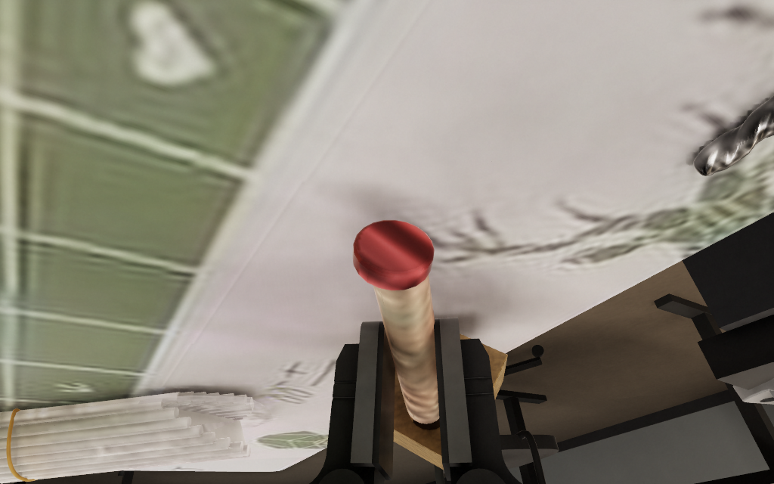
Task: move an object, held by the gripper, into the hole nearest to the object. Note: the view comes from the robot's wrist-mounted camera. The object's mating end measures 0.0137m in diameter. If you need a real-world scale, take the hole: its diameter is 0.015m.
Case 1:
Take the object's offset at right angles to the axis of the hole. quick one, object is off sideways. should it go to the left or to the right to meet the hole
to the right
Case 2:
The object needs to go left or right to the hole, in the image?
Right
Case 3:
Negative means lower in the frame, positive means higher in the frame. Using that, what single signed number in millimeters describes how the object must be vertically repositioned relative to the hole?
+0.7 mm
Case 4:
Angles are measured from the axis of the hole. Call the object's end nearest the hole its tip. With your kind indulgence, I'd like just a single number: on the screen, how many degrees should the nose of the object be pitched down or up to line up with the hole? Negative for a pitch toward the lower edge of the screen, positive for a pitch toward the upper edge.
+9°
